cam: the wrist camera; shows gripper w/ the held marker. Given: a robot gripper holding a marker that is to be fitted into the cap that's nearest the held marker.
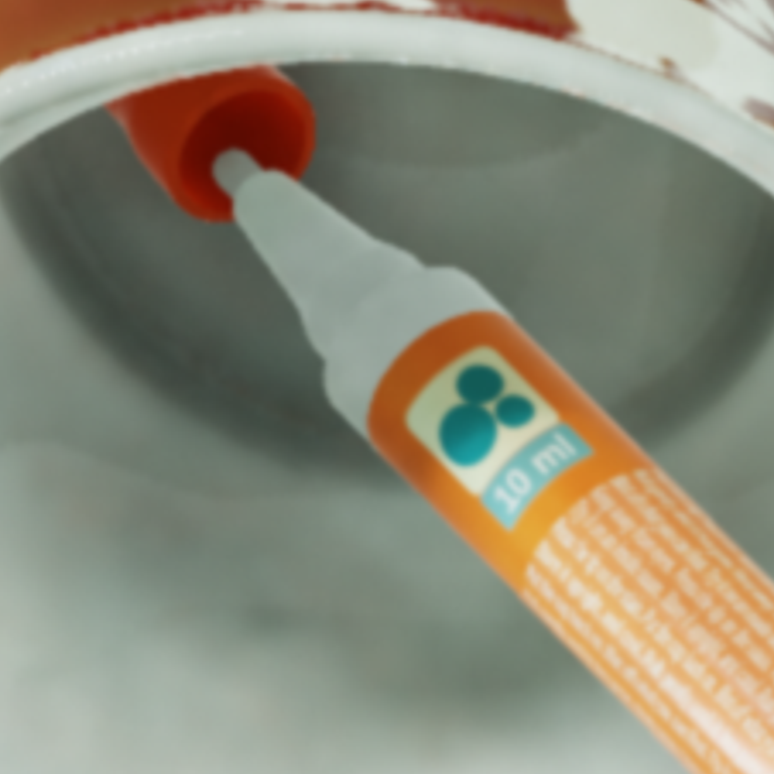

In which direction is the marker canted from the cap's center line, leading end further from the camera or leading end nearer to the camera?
further
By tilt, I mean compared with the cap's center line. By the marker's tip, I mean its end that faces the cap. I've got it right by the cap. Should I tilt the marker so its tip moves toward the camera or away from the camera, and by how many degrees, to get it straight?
Tip toward the camera, 2°
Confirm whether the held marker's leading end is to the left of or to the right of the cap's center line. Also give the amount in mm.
left, 1.7 mm
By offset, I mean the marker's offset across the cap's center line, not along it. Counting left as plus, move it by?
-1.7 mm
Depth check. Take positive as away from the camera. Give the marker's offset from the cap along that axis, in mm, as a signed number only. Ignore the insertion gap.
-2.5
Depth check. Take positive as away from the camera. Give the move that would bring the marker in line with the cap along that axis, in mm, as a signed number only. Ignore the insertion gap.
+2.5
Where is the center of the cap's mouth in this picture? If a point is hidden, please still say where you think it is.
[243, 152]
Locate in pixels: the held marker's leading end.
[226, 162]
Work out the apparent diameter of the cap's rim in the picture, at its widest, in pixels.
140 px
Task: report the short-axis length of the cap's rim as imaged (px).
104 px
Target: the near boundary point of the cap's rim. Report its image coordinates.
[205, 112]
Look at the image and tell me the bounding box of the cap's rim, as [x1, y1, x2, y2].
[179, 90, 305, 211]
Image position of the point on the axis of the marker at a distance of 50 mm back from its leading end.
[597, 540]
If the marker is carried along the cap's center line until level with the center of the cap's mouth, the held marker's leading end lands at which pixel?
[214, 150]
